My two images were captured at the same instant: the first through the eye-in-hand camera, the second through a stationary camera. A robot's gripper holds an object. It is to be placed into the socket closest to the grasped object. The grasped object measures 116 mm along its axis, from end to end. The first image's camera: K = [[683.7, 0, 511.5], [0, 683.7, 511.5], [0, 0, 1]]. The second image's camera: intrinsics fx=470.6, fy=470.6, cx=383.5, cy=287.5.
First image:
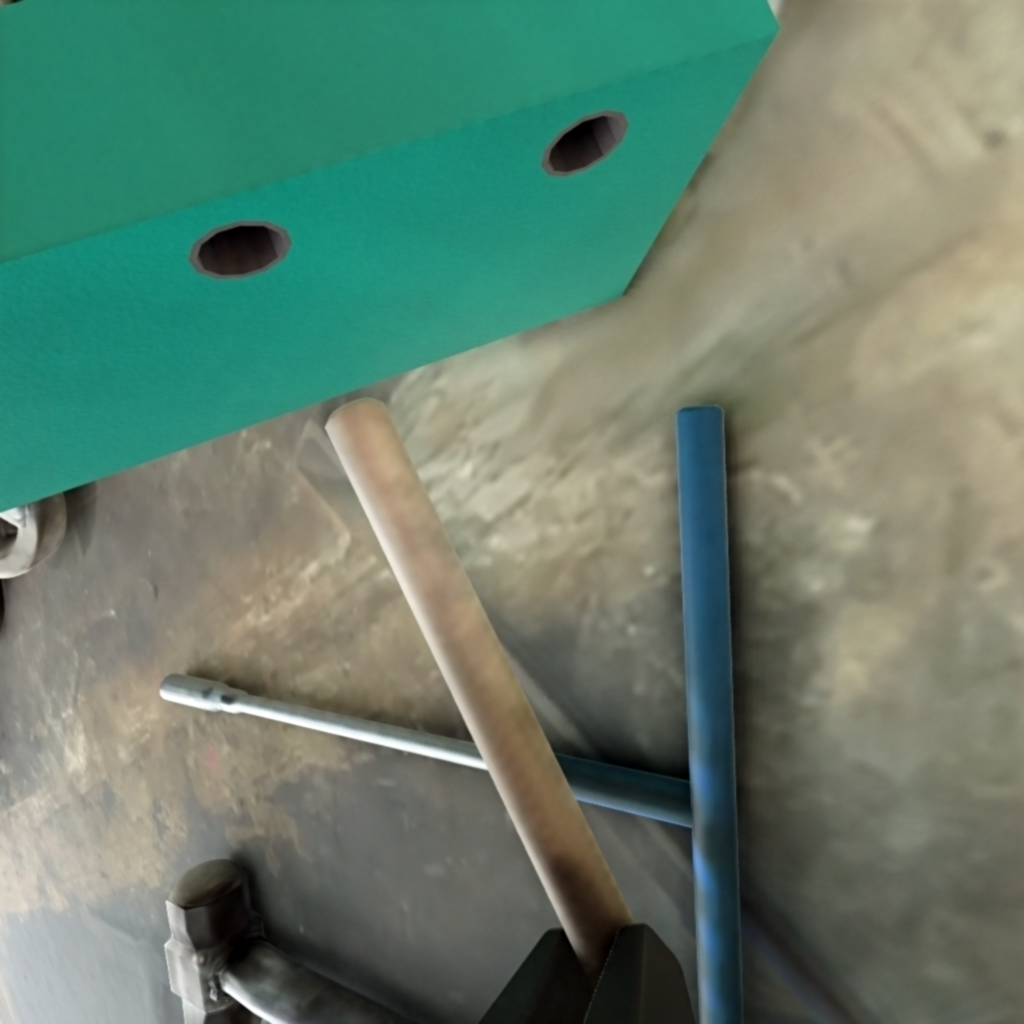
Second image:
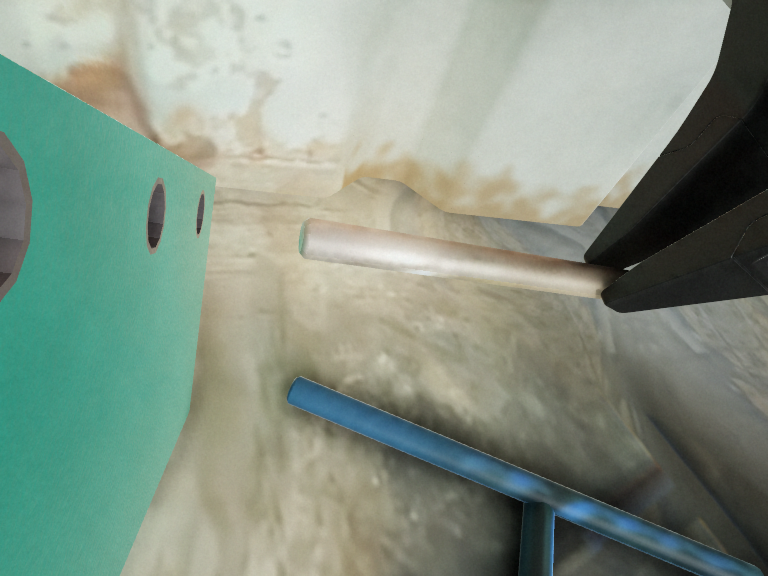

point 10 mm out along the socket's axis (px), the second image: (207, 224)
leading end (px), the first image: (351, 409)
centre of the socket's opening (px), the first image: (241, 251)
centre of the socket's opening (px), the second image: (156, 216)
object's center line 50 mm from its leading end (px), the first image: (490, 698)
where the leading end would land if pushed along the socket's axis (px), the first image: (285, 238)
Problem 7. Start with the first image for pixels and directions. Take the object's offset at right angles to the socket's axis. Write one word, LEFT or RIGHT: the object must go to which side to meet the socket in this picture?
LEFT
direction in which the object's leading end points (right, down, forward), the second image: [-0.94, -0.12, -0.32]
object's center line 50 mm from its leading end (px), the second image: (484, 264)
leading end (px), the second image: (301, 237)
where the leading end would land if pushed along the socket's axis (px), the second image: (164, 216)
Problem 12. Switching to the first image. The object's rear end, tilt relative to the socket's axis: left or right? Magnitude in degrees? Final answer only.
right, 4°
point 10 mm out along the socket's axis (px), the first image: (263, 307)
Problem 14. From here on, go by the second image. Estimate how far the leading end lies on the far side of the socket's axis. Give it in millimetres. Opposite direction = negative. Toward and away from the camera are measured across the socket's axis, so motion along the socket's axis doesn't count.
7.2
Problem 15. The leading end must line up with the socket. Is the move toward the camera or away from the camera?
toward
